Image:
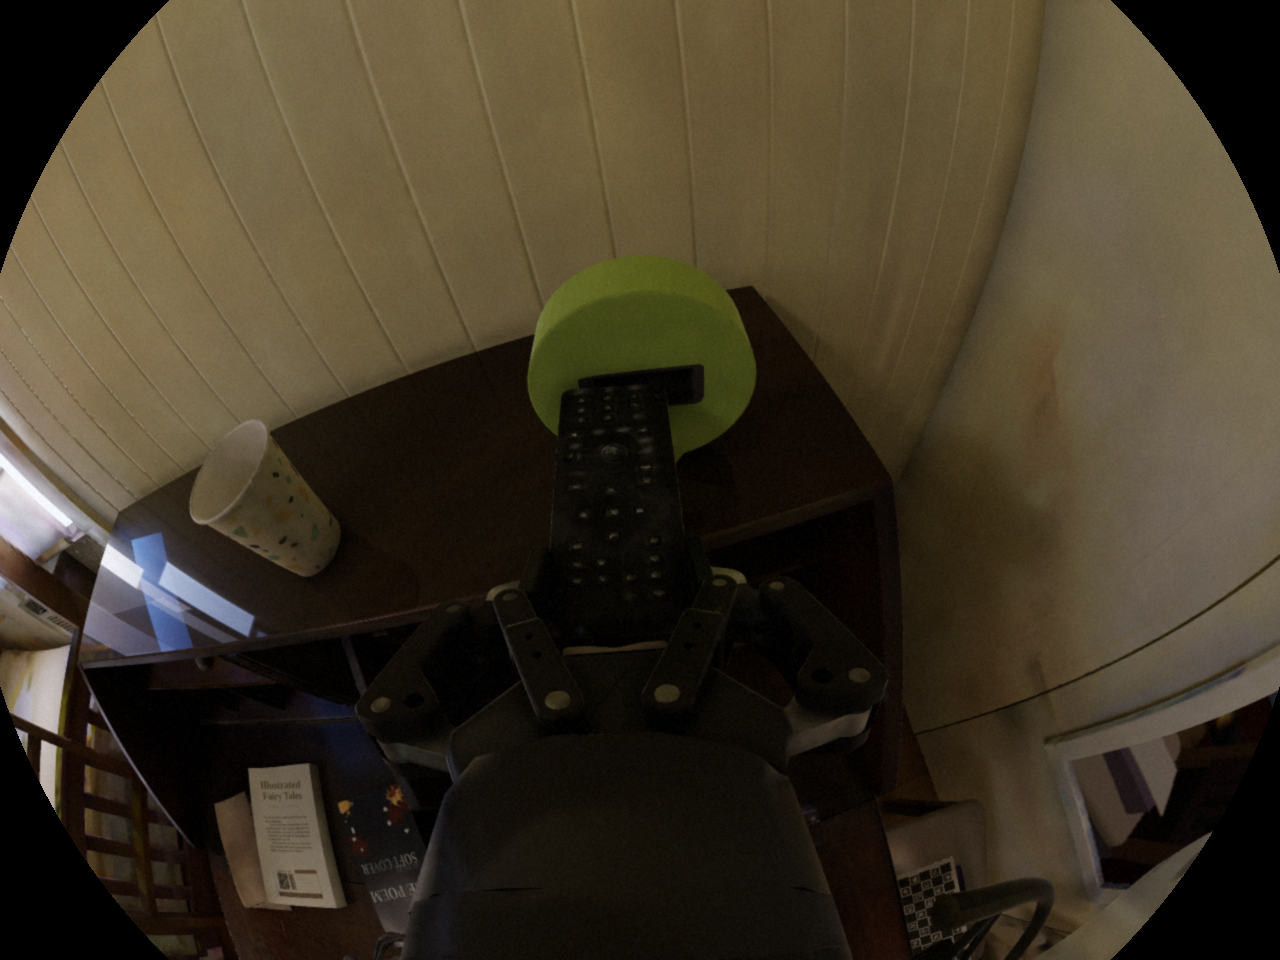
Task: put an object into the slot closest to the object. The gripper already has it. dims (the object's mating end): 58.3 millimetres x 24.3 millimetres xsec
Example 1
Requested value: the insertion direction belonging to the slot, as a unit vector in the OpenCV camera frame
[-0.05, -0.81, 0.58]
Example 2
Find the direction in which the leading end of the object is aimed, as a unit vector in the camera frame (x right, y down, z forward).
[-0.05, -0.80, 0.60]
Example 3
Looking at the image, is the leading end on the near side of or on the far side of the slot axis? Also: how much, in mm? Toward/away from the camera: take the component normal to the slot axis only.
3 mm to the far side
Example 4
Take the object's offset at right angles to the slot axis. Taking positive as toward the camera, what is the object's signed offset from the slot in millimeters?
-3 mm
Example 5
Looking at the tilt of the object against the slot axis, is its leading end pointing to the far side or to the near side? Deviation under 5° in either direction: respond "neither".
neither
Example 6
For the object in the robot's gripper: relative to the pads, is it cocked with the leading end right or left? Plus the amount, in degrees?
1° right
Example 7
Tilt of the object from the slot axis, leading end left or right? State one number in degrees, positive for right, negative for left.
0
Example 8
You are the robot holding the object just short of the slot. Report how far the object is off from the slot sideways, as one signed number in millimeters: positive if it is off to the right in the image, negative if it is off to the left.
-17 mm
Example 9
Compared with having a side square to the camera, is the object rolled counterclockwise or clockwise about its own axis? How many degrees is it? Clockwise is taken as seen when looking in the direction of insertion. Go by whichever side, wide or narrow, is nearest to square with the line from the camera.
3° counterclockwise
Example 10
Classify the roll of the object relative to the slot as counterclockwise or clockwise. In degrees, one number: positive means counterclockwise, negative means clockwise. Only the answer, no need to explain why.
-4
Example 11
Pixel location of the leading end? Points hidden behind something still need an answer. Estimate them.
(614, 399)
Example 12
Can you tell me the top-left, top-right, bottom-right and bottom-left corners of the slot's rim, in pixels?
(587, 379), (694, 367), (695, 400), (595, 411)
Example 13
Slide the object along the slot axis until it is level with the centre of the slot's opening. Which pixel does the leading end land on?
(614, 394)
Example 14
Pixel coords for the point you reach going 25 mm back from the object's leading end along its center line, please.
(615, 431)
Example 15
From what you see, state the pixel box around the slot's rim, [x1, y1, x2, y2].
[587, 367, 695, 411]
